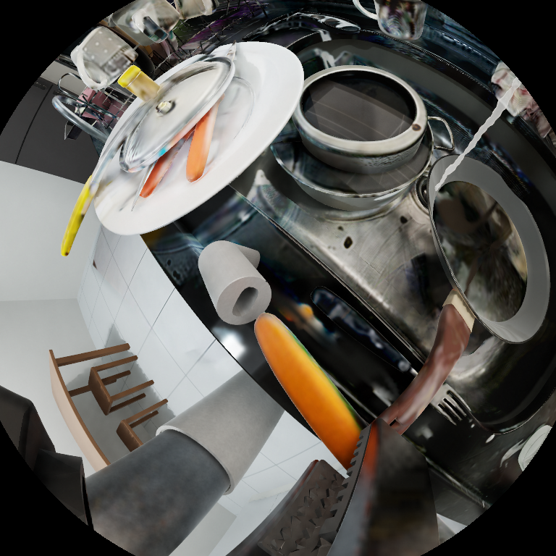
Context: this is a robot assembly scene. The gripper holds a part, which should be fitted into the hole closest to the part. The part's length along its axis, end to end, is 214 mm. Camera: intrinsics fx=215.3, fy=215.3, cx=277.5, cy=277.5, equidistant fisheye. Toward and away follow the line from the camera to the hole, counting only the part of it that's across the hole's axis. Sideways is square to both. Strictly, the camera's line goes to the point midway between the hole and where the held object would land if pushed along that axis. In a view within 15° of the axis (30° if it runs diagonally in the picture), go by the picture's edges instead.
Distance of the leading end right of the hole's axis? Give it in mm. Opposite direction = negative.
1.9
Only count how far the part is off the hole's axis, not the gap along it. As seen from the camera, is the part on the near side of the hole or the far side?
far
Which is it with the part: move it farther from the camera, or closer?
Move it closer to the camera, 5.6 mm.
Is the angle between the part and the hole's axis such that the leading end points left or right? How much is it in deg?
0 deg
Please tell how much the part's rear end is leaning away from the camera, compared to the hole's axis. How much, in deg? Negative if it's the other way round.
-1
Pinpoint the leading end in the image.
[261, 319]
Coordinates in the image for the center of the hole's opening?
[245, 302]
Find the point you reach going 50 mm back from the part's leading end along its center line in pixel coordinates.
[321, 404]
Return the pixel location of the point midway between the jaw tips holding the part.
[366, 464]
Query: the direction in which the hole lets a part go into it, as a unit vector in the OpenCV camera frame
[-0.48, -0.49, 0.73]
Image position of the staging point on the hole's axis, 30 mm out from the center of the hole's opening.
[273, 344]
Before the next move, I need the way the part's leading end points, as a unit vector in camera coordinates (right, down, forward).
[-0.47, -0.49, 0.74]
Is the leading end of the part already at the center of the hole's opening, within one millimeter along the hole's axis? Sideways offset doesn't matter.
no
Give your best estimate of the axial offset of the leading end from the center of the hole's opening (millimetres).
10.2 mm
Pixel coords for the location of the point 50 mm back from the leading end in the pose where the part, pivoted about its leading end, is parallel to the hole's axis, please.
[322, 404]
